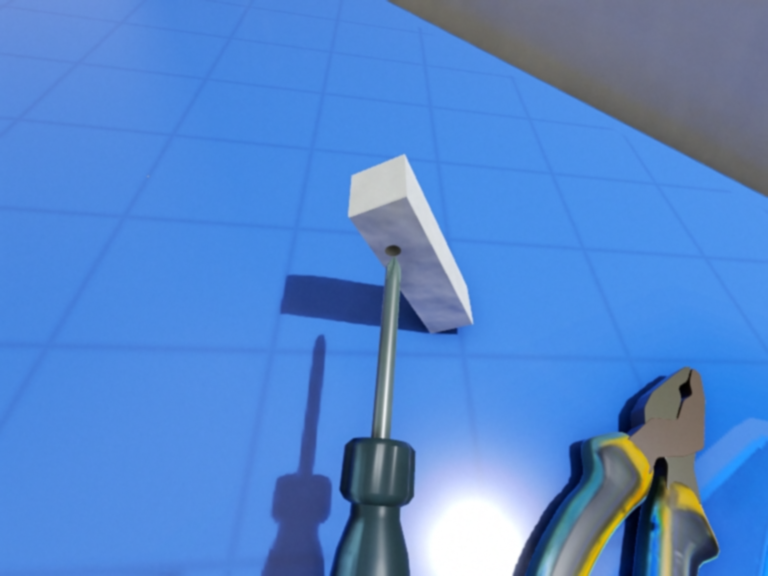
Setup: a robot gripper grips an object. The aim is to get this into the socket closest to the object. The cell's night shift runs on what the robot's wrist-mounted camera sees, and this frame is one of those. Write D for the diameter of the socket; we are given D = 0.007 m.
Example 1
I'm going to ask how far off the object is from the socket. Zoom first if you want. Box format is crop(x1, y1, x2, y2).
crop(320, 200, 440, 320)
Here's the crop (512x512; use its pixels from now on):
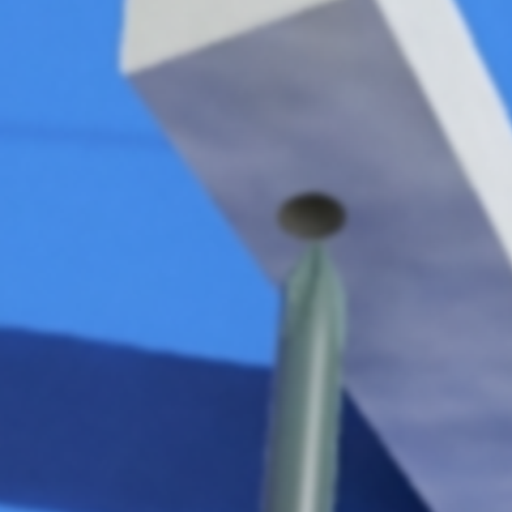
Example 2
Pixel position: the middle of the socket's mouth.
x=311, y=217
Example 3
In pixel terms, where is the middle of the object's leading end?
x=316, y=246
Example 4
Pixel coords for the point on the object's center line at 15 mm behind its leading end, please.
x=306, y=386
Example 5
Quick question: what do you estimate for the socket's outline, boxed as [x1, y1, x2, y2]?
[277, 193, 345, 240]
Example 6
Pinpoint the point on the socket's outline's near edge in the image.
x=311, y=192
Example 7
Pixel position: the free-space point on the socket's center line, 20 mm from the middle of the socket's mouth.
x=314, y=373
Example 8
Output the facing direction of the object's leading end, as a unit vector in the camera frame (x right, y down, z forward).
[0.07, -0.87, 0.48]
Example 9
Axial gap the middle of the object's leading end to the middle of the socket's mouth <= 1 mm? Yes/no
no
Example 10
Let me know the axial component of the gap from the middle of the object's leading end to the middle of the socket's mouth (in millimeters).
9.8 mm
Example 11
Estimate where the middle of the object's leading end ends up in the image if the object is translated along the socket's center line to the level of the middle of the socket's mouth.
x=315, y=172
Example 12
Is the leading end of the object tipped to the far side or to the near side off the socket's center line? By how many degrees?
near side, 9°
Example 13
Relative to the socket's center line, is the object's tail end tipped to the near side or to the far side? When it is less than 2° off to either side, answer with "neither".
far side
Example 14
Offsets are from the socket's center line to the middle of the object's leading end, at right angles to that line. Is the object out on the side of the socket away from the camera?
No
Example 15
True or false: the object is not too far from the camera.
True
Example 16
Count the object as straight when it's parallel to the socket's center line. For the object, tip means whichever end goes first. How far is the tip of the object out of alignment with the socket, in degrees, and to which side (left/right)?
4 degrees, right
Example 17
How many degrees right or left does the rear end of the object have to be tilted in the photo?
4° right.
